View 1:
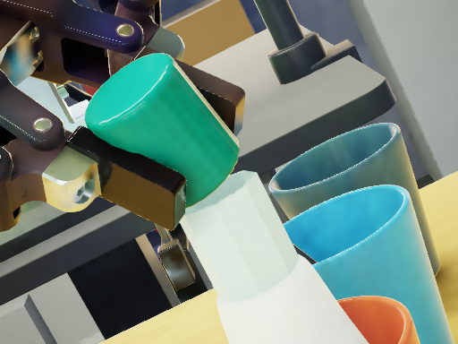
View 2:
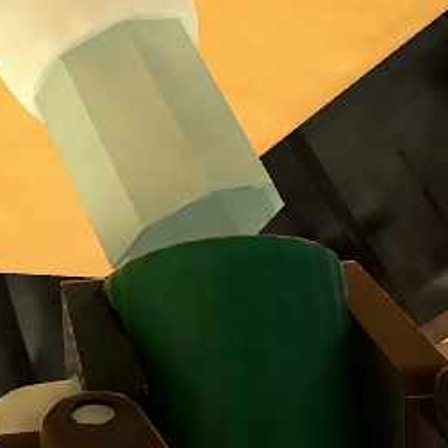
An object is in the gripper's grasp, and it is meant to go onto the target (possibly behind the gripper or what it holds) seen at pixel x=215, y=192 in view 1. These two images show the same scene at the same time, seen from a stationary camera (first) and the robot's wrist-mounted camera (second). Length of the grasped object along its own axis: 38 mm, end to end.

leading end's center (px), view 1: (196, 174)
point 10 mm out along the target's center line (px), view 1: (201, 164)
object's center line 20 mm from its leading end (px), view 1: (160, 130)
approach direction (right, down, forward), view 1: [0.44, 0.87, 0.22]
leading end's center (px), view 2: (220, 270)
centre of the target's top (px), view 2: (199, 236)
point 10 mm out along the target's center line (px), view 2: (229, 294)
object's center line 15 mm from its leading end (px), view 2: (234, 374)
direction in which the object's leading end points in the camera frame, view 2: [-0.06, -0.88, 0.48]
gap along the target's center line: 7.3 mm
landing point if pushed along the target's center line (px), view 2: (197, 228)
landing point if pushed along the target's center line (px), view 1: (206, 194)

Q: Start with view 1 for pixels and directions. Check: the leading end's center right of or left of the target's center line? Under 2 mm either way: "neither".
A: left

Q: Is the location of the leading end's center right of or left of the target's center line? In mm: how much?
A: 2.7 mm left

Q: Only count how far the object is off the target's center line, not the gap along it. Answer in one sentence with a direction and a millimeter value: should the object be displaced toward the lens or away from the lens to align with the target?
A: It should be displaced 2.1 mm toward the lens.

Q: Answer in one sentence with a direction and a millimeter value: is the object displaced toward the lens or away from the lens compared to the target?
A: It is displaced 2.1 mm away from the lens.

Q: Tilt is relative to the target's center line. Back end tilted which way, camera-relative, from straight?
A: Toward the camera.

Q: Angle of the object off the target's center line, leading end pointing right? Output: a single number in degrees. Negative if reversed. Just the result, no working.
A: 10

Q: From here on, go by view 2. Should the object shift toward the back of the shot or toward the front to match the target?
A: Toward the back

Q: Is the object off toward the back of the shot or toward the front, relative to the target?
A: Toward the front
